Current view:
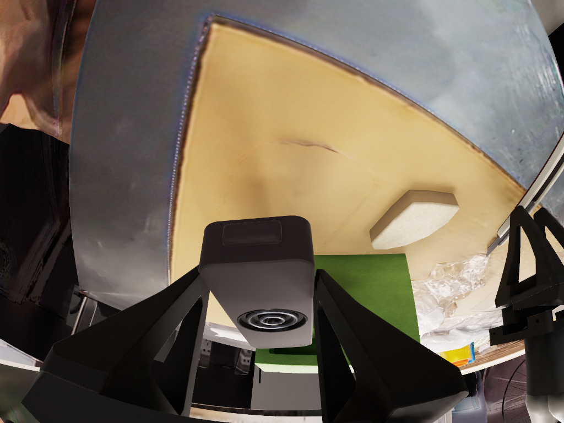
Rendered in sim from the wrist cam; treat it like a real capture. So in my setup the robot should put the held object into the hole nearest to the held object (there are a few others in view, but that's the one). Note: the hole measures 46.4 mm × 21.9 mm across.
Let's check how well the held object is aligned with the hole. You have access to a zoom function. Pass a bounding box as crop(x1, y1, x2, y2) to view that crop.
crop(170, 200, 370, 400)
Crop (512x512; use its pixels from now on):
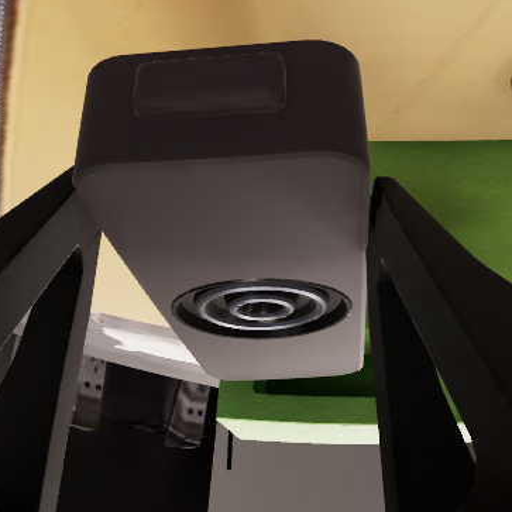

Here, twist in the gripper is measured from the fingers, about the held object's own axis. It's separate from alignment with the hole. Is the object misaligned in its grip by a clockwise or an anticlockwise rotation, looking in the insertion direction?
Anticlockwise

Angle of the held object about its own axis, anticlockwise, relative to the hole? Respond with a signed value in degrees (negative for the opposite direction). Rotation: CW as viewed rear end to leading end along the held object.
6

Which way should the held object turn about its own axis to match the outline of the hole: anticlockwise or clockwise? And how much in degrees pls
6° clockwise

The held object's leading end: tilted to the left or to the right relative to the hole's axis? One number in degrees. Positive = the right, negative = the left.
1

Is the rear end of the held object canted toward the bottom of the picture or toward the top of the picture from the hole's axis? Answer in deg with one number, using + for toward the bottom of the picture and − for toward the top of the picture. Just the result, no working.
-1

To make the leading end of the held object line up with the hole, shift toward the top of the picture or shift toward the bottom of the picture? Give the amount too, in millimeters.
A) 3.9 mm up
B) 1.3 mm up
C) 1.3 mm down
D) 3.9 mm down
D

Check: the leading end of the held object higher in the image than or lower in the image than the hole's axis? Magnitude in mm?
3.9 mm higher
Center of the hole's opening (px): [331, 361]
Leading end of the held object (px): [285, 348]
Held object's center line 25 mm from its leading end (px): [277, 323]
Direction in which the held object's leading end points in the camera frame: [0.09, 0.66, 0.74]
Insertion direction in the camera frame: [0.07, 0.65, 0.76]

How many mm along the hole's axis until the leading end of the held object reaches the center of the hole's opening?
Unclear from nearly end-on: about 0 to 10 mm. A look from the side would settle it.
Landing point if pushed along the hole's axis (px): [286, 350]
